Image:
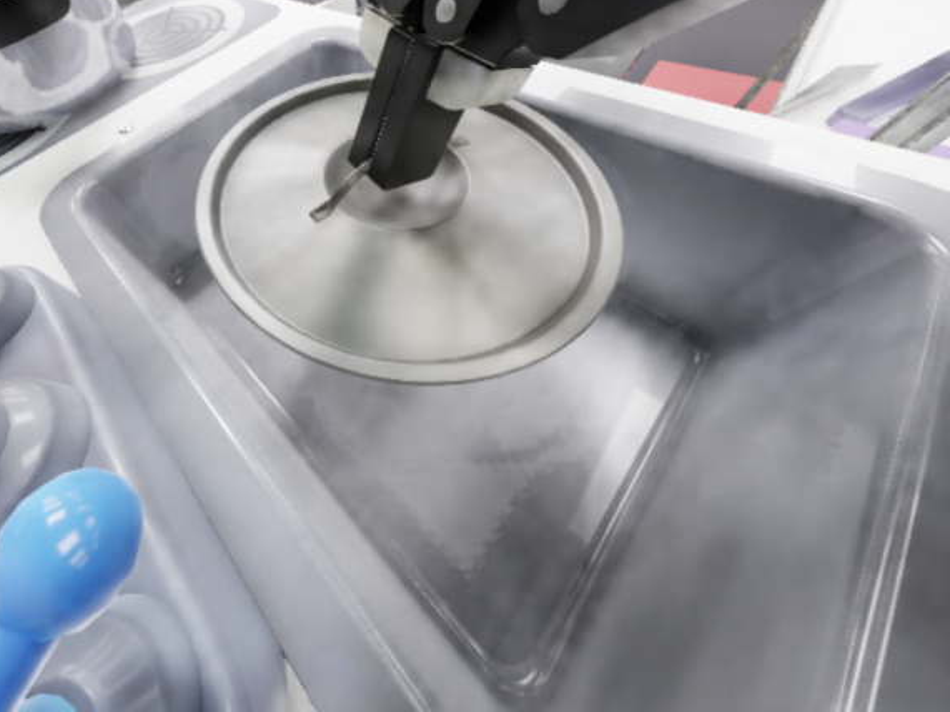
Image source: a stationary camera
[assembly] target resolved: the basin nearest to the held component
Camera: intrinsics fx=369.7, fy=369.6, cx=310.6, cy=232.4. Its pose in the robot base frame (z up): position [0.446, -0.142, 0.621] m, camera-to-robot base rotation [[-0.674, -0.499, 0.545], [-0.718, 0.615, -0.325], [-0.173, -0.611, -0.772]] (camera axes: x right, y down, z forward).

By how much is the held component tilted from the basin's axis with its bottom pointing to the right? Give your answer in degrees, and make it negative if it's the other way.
-6.9

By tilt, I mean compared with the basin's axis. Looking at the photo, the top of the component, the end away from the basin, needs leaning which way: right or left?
left

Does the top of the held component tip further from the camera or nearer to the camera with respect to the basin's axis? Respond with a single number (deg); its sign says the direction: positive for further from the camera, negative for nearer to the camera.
-0.1

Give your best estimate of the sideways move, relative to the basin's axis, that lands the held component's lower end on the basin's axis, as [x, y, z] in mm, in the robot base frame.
[2.0, 1.1, 0.0]

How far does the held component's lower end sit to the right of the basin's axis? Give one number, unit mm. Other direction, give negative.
2.3

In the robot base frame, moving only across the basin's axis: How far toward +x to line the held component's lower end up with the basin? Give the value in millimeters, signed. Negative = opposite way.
2.0
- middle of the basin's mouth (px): (384, 208)
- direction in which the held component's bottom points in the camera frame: [0.05, 0.61, 0.79]
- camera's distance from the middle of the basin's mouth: 12.9 cm
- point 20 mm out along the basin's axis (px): (383, 163)
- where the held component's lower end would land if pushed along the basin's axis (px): (391, 209)
